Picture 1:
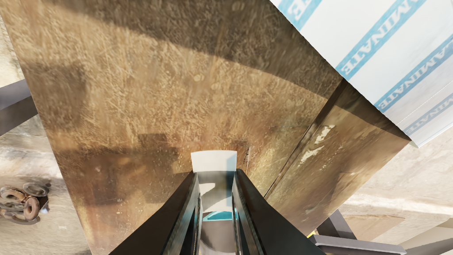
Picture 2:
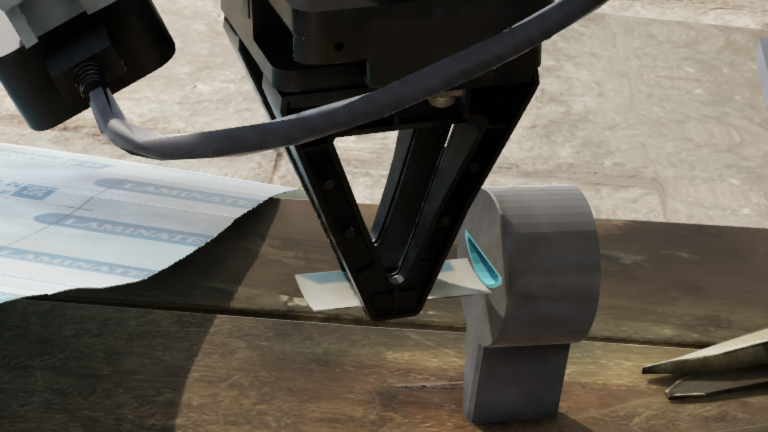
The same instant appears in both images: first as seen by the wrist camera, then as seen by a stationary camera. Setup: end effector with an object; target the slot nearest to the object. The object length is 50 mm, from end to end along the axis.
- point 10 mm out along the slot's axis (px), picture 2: (447, 268)
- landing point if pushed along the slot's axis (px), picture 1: (216, 214)
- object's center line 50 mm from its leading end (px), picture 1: (213, 151)
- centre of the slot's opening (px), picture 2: (481, 267)
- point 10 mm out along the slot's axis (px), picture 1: (228, 204)
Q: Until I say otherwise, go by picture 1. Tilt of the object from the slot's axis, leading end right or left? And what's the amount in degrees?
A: right, 1°
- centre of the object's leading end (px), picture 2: (479, 277)
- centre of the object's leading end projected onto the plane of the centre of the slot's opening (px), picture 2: (490, 277)
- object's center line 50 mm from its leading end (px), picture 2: (304, 295)
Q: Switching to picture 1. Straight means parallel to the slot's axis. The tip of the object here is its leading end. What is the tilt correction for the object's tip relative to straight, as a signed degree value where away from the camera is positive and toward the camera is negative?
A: +3°
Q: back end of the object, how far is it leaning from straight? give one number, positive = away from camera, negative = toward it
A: +3°
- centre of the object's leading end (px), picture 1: (216, 211)
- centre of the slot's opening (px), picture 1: (228, 213)
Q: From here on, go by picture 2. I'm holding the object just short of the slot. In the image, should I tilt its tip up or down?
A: Down
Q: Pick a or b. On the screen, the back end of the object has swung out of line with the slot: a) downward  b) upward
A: a
